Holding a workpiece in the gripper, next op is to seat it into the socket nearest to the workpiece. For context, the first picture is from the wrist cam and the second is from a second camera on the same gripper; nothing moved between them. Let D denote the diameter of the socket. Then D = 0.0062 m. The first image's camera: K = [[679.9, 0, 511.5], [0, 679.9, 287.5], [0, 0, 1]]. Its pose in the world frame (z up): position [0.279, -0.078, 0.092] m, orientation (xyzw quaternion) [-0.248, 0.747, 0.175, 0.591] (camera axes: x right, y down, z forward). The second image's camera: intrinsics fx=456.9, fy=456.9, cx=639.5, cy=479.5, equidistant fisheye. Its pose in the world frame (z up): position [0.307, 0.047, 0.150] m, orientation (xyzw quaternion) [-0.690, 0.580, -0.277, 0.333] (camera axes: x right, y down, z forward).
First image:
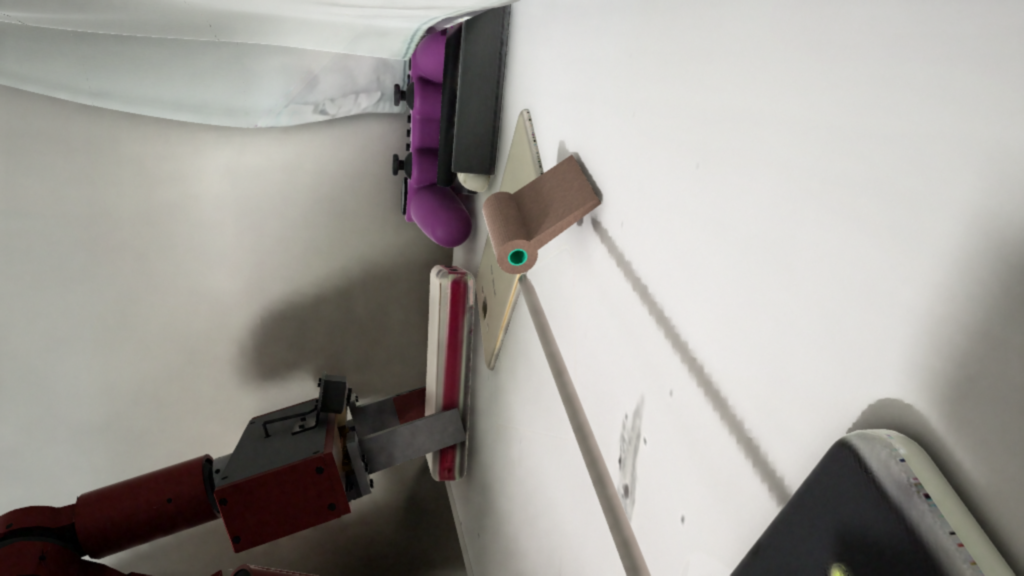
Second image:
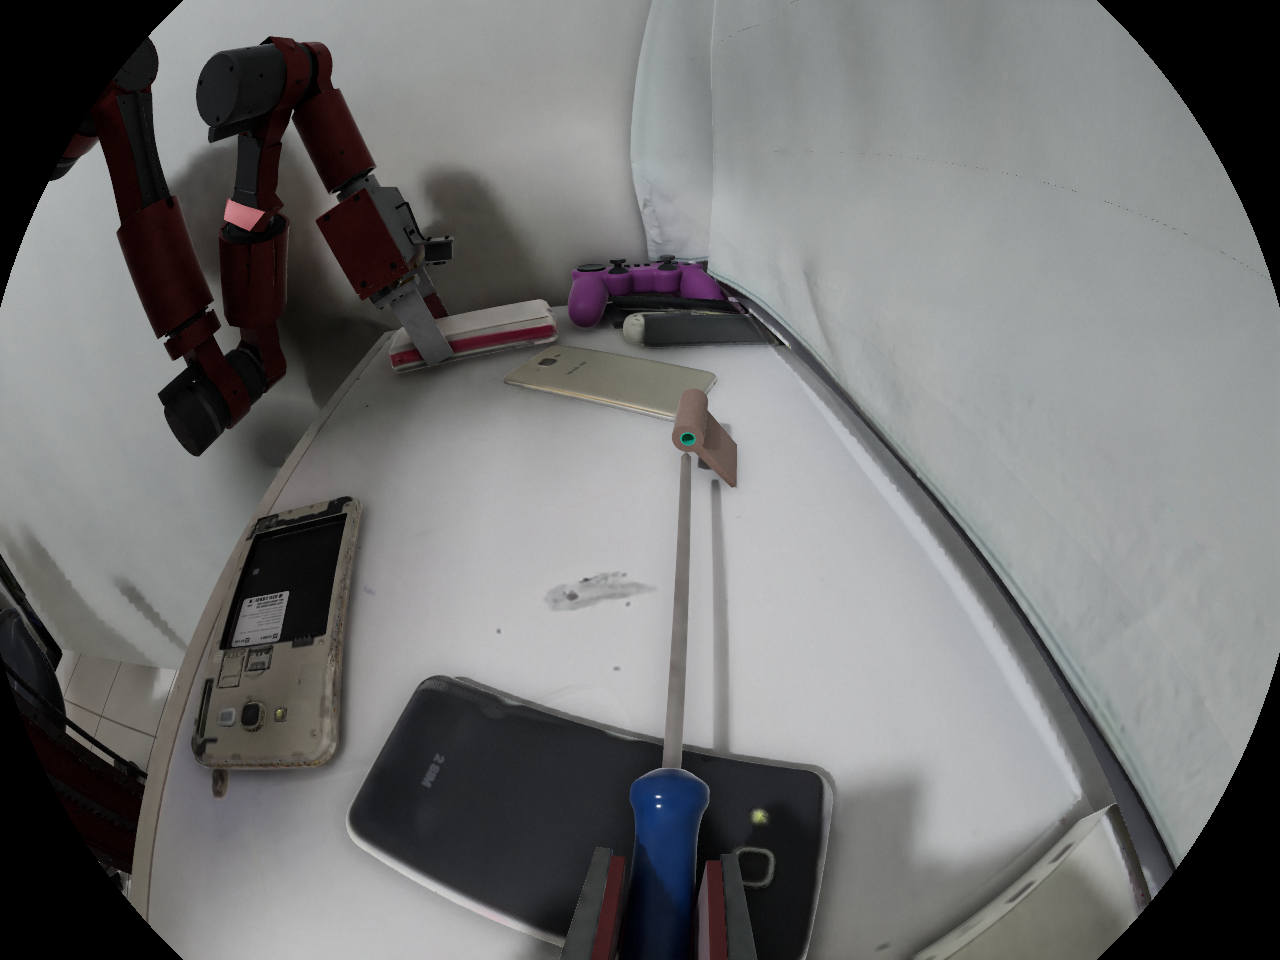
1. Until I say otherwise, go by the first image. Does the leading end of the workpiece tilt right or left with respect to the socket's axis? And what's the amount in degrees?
1.3 degrees left

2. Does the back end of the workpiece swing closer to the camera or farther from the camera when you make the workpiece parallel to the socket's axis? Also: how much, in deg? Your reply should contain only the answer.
4.4 degrees farther

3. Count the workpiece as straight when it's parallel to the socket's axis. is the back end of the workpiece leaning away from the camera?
no
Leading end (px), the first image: (522, 274)
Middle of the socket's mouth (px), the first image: (517, 257)
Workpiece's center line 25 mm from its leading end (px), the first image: (536, 311)
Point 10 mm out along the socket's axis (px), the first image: (522, 271)
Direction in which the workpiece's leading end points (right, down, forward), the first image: [-0.18, -0.51, 0.84]
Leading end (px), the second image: (686, 452)
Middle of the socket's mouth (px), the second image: (687, 438)
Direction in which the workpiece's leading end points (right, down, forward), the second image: [0.09, -0.61, 0.78]
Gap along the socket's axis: 12.3 mm
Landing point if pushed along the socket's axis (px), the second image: (688, 437)
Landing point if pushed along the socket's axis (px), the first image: (516, 256)

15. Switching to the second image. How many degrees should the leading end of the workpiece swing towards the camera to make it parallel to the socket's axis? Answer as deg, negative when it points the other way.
1.1

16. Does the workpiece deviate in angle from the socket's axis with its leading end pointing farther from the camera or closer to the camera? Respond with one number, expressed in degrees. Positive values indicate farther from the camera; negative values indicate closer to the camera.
1.1

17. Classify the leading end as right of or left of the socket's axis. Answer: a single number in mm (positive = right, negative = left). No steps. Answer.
0.2
